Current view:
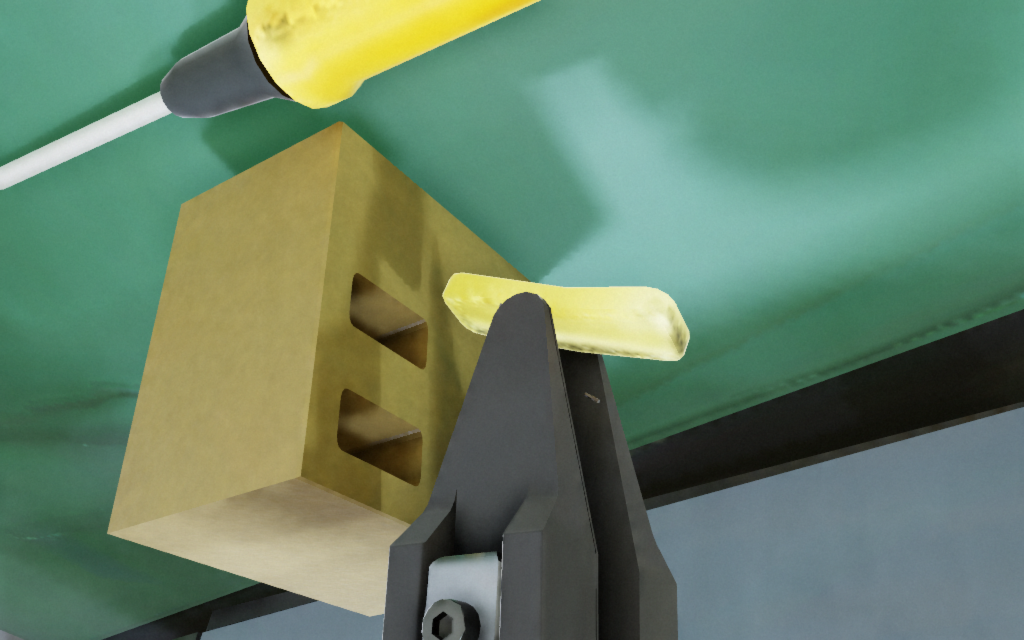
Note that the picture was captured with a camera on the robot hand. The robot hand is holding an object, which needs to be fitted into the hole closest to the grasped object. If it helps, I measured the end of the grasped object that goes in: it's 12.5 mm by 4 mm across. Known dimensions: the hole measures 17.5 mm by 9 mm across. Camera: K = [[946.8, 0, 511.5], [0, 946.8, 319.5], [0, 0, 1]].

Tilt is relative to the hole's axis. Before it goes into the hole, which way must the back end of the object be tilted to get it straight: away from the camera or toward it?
The back end must be tilted 8.9° away from the camera.
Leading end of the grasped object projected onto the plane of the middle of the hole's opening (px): [400, 323]
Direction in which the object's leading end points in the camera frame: [-0.83, -0.11, 0.54]
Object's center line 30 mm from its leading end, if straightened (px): [641, 233]
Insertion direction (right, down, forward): [-0.83, 0.29, 0.47]
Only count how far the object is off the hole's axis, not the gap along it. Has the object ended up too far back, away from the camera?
Yes
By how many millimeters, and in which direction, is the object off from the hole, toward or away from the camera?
2 mm away from the camera
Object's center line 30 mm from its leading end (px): [643, 326]
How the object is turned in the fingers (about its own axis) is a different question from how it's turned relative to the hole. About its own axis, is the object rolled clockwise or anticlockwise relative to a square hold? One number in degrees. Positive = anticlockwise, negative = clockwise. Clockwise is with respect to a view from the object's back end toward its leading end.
-10.8
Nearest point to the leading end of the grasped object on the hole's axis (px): [446, 301]
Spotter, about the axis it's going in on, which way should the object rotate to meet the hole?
Counterclockwise
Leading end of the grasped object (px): [456, 303]
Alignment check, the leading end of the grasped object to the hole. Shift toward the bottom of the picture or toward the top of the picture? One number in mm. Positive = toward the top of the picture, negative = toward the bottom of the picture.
1
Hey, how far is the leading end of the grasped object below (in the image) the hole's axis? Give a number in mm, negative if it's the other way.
1
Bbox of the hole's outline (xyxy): [348, 269, 428, 372]
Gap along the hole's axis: 10 mm
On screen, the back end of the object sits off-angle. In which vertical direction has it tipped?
Down
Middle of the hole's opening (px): [390, 322]
